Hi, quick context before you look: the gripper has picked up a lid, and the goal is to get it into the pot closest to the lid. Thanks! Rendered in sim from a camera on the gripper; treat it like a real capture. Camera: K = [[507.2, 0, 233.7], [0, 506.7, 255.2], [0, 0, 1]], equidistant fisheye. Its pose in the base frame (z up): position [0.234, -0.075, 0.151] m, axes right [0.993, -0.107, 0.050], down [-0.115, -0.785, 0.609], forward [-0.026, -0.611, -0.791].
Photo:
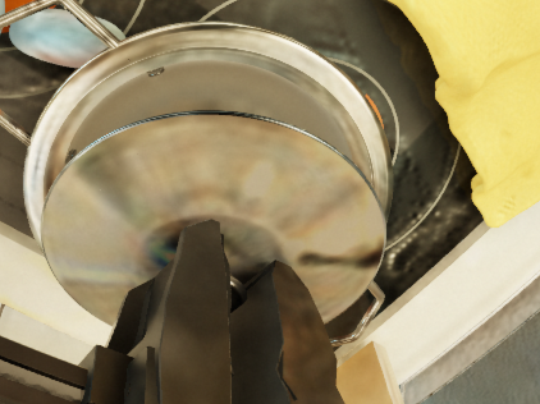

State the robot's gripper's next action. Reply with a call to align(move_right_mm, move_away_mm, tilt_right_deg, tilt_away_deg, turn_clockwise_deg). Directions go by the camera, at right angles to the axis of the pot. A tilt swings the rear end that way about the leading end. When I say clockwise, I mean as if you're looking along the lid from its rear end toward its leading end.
align(-0.6, 0.1, 2, -11, 0)
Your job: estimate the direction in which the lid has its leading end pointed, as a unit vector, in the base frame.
[0.06, 0.18, -0.98]
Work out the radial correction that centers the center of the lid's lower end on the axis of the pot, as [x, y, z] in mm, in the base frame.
[-0.6, 0.0, 0.0]
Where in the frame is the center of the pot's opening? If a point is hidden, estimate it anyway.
(209, 213)
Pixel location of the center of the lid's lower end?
(212, 258)
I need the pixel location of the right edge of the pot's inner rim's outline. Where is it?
(368, 211)
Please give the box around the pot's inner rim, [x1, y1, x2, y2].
[48, 53, 367, 327]
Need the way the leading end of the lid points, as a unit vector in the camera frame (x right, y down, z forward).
[-0.01, -0.75, 0.66]
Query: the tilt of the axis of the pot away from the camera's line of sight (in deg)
33 degrees
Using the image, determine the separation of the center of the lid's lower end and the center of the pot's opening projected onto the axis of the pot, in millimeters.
20 mm
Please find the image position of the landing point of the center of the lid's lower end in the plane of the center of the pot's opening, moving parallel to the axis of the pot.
(211, 213)
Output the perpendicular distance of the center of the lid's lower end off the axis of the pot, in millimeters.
1 mm
